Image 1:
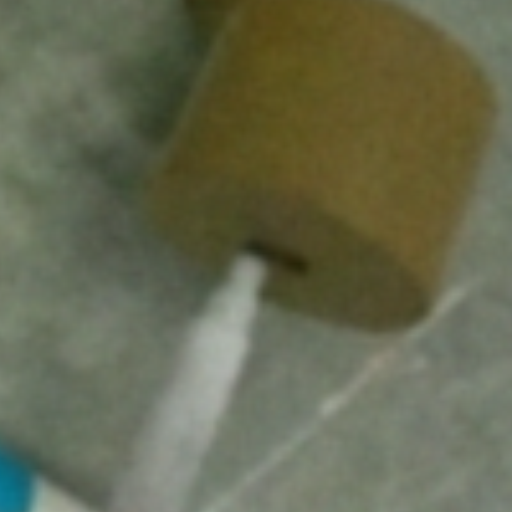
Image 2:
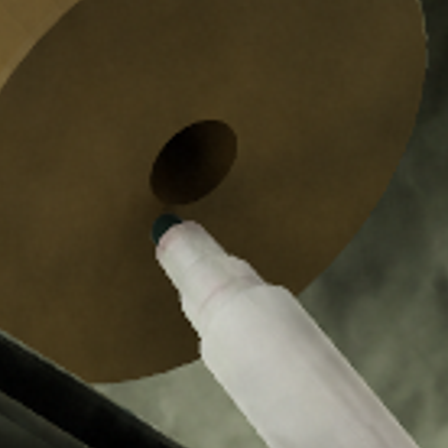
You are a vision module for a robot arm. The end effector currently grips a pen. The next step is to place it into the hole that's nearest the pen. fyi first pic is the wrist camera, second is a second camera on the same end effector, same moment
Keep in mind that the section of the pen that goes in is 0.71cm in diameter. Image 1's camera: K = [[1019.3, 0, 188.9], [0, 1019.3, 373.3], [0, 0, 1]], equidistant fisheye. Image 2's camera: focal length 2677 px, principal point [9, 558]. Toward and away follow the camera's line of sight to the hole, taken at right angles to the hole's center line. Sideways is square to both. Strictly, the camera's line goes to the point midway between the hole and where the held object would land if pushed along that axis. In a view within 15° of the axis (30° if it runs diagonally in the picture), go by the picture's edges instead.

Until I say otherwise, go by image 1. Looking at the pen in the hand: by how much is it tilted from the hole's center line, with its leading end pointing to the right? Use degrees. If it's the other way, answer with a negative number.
-1
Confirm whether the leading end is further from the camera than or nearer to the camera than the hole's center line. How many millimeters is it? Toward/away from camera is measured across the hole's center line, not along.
3.7 mm nearer
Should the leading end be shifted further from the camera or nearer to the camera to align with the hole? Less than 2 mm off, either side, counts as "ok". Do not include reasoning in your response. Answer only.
Further
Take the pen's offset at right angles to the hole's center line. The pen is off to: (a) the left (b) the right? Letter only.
a
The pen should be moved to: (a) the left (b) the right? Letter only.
b
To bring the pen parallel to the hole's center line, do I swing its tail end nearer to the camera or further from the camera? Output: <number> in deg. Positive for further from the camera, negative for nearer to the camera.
3
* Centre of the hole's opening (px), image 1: [284, 259]
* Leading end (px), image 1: [259, 243]
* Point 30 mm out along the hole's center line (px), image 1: [207, 434]
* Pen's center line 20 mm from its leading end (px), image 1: [209, 358]
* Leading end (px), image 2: [161, 220]
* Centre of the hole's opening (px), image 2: [194, 163]
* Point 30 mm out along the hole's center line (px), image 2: [388, 371]
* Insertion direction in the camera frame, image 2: [-0.48, -0.64, 0.60]
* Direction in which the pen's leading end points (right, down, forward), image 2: [-0.43, -0.65, 0.62]
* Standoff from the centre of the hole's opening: 0.5 mm
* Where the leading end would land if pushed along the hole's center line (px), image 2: [158, 217]
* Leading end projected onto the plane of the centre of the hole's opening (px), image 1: [260, 240]
